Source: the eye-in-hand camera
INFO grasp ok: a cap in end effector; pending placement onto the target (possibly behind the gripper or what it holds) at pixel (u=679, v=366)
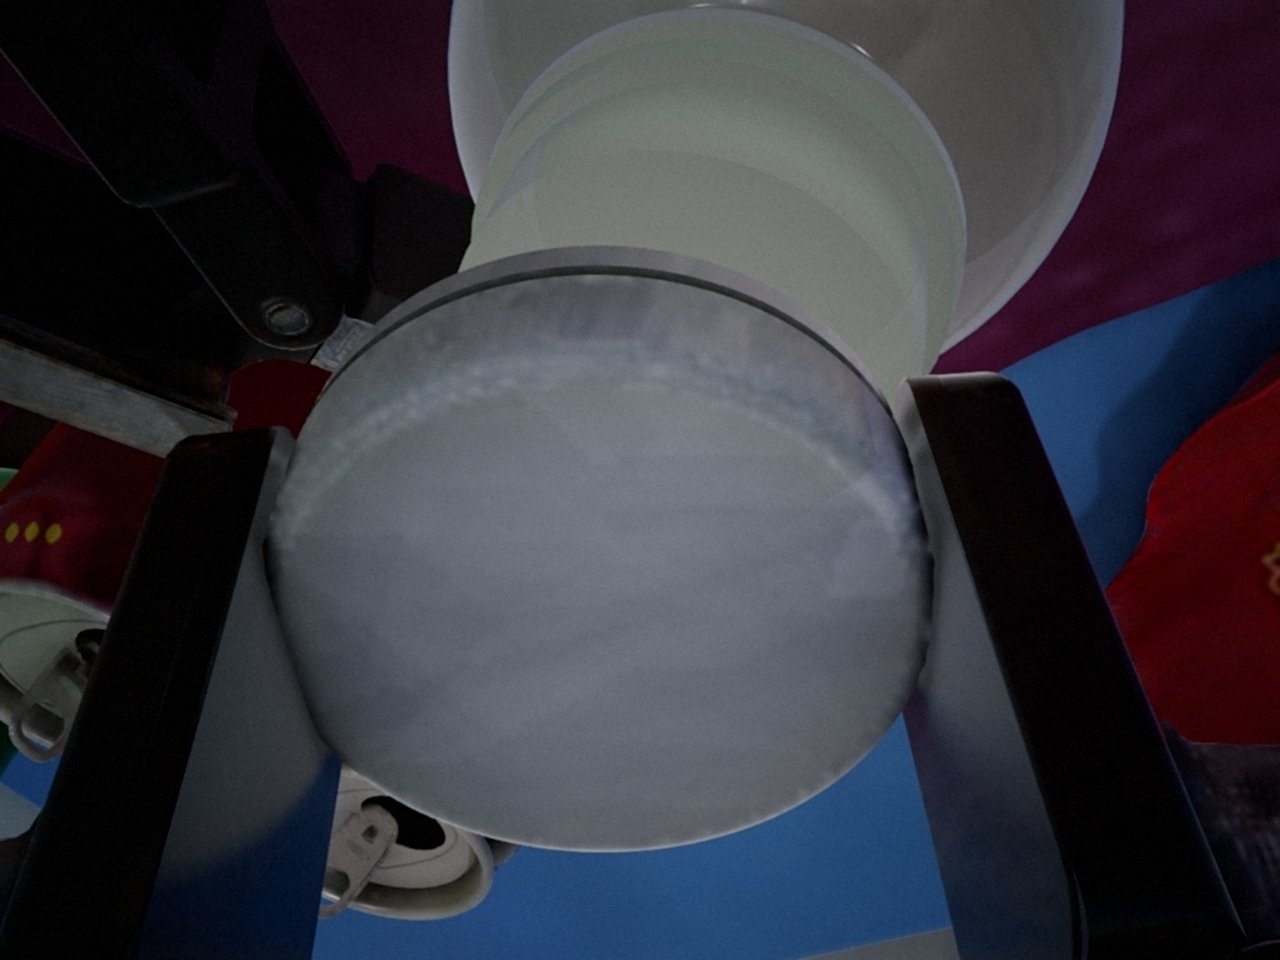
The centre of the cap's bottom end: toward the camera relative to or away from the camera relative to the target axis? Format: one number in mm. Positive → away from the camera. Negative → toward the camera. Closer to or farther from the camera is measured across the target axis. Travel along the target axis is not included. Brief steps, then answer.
Leading end at x=604, y=521, target at x=679, y=366
Gap along the axis ≈ 16.8 mm
Pushed straight on, it lands at x=655, y=364
Its miss has a component of 5.0 px away from the camera
Scale that way ≈ 10.57 px/mm
Offset = 5.0 / 10.57 = 0.5 mm
Answer: 0.5
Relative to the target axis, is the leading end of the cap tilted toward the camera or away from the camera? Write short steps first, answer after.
Leading end at x=604, y=521
10 mm back along its center line: x=599, y=626
If it were straight, that would be at x=565, y=637
The difference has a component of 17.1 px toward the camera
At about 10.73 px/mm, that's 17.1 / 10.73 = 1.6 mm
Its tail end leans asin(1.6 / 10) = 9° that way, so its leading end points away from the camera
Answer: Away
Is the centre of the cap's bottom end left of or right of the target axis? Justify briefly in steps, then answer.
Leading end at x=604, y=521, target at x=679, y=366
Gap along the axis ≈ 16.8 mm
Pushed straight on, it lands at x=655, y=364
Its miss has a component of 22.9 px left
Scale that way ≈ 13.54 px/mm
Offset = 22.9 / 13.54 = 1.7 mm
Answer: Left
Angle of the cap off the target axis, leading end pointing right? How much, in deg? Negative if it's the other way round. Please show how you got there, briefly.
Leading end at x=604, y=521
10 mm back along its center line: x=599, y=626
If it were straight, that would be at x=565, y=637
The difference has a component of 29.2 px right
At about 17.0 px/mm, that's 29.2 / 17.0 = 1.7 mm
Its tail end leans asin(1.7 / 10) = 10° that way, so its leading end points left
Answer: -10
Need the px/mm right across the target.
13.6
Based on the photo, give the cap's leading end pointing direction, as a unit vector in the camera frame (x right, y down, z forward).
[0.00, -0.59, 0.81]
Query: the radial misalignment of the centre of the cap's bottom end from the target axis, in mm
1.8 mm
